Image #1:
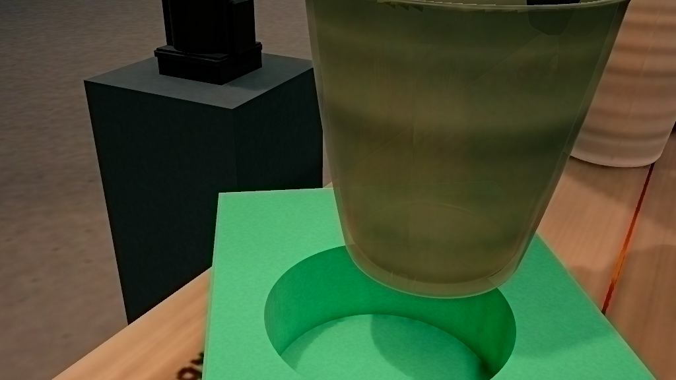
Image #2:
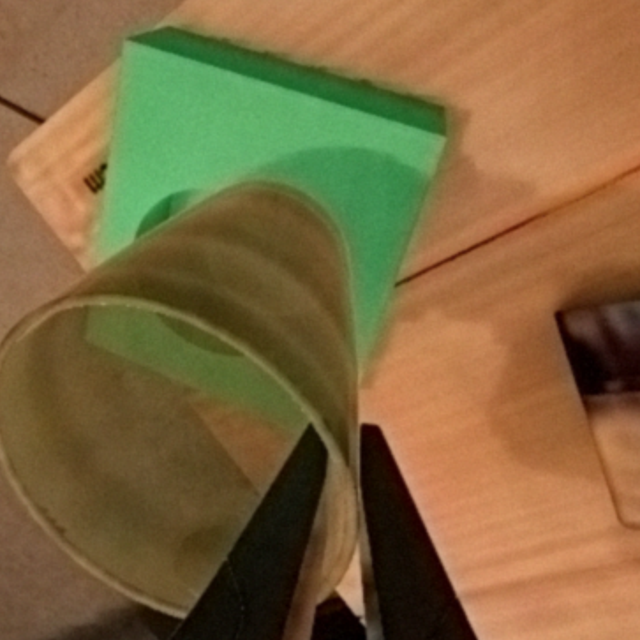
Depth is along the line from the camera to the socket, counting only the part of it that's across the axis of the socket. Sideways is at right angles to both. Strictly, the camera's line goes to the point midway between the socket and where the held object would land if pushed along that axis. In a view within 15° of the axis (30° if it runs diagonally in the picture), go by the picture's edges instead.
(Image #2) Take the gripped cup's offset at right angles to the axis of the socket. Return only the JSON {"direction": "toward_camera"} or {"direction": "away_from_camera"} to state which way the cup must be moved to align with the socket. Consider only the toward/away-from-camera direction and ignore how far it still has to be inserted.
{"direction": "away_from_camera"}

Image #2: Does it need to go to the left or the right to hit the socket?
left

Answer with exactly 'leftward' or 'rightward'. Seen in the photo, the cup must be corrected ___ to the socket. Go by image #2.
leftward

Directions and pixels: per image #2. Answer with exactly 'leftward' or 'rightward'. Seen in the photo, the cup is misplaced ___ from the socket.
rightward
